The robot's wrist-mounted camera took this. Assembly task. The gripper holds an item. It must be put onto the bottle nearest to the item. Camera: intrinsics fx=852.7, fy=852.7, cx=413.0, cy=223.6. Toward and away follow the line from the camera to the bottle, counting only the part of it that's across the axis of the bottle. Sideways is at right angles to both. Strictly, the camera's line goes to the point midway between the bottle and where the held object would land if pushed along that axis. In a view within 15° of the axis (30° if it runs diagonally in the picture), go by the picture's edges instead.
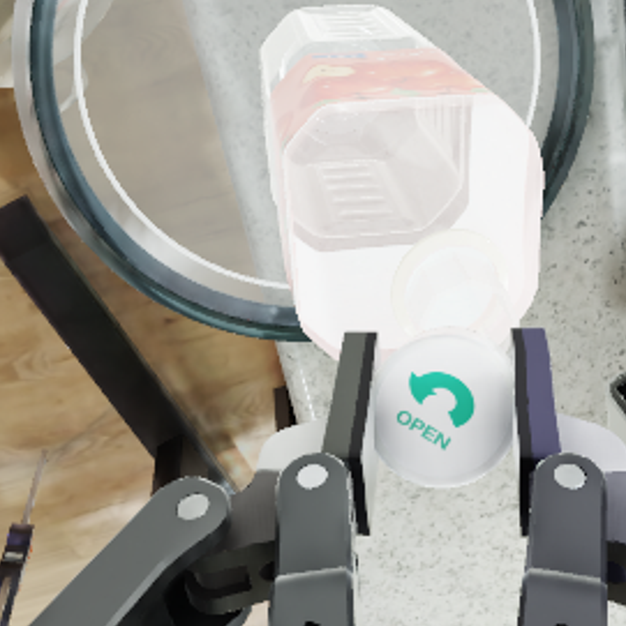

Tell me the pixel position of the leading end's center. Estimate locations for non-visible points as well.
[449, 398]

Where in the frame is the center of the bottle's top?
[468, 328]

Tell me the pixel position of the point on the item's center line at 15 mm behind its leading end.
[447, 406]

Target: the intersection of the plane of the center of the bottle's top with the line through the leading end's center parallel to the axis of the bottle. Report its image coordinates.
[433, 360]

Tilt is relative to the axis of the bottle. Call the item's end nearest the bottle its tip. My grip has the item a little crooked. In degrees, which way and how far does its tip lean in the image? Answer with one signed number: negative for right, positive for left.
-3°

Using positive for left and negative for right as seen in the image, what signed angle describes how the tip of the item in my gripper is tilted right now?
-3°

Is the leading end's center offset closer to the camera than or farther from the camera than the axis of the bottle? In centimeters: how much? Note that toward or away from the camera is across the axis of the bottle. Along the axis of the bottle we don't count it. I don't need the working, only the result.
0.39 cm farther

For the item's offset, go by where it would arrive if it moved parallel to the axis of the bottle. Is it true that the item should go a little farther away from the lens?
No

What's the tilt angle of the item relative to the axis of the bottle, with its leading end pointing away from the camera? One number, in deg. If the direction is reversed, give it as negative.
30

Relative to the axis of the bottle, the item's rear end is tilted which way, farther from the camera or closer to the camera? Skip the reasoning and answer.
closer
